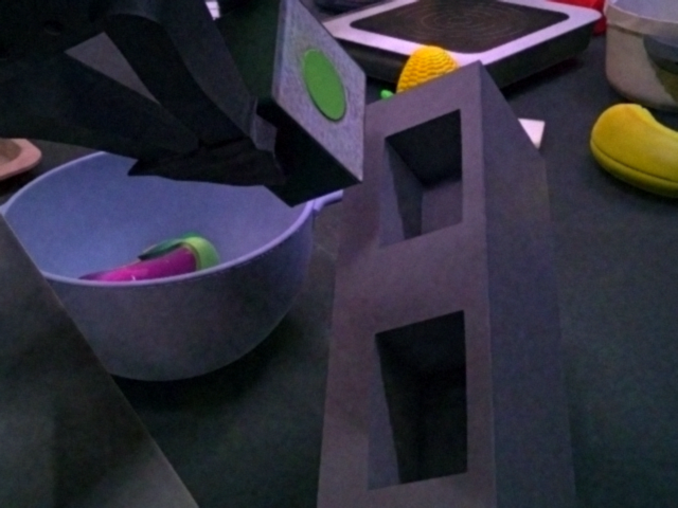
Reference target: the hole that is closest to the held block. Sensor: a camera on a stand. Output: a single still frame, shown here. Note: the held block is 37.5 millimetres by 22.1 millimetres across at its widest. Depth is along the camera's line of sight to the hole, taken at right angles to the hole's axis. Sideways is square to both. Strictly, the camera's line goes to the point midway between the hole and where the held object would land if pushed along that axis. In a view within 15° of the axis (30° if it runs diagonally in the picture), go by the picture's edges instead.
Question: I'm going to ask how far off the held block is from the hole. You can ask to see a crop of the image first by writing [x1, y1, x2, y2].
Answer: [180, 0, 520, 340]
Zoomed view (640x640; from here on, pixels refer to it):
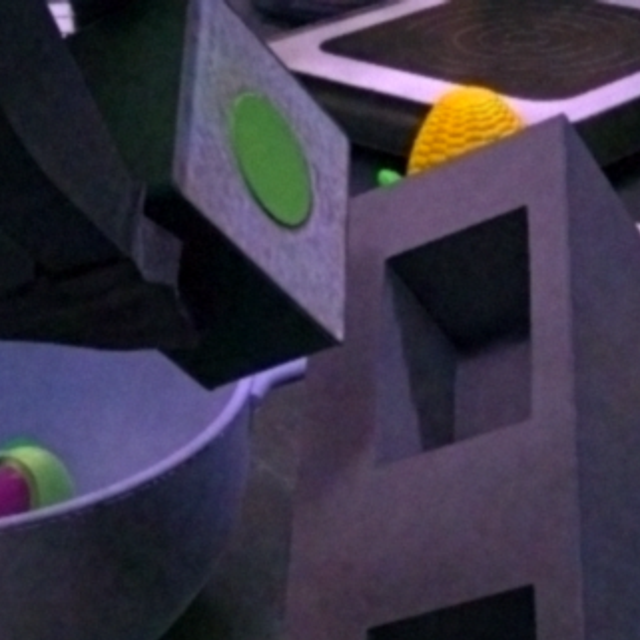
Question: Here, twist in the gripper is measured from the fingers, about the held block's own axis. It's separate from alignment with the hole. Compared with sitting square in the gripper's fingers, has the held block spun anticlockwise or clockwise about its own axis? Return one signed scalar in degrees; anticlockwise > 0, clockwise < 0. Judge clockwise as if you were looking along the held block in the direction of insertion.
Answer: 3
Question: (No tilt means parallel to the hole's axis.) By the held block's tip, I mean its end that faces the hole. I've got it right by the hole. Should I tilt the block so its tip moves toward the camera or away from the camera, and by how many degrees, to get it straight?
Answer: Tip toward the camera, 5°
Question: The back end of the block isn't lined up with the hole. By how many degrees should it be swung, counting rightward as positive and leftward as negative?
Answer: +4°
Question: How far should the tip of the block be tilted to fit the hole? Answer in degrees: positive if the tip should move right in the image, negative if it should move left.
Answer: -4°
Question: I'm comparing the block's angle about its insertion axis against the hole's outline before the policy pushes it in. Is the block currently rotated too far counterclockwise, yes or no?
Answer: No.
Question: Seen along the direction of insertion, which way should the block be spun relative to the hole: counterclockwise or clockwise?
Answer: It should be spun counterclockwise.
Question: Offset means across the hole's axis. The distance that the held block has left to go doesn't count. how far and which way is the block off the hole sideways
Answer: 12.0 mm left
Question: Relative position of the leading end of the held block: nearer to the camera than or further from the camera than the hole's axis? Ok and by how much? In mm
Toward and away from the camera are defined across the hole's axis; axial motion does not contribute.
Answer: further, 15.2 mm
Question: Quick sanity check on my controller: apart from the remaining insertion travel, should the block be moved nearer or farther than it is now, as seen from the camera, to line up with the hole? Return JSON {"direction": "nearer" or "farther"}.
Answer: {"direction": "nearer"}
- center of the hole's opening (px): (452,333)
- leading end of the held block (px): (283,265)
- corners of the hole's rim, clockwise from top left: (383,259), (528,203), (532,418), (372,469)
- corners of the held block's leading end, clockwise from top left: (228,189), (351,137), (346,350), (213,396)
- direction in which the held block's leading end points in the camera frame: [0.55, 0.45, 0.71]
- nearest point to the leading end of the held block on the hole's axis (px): (393,259)
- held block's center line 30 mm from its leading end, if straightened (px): (159,122)
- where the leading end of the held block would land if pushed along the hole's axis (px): (345,335)
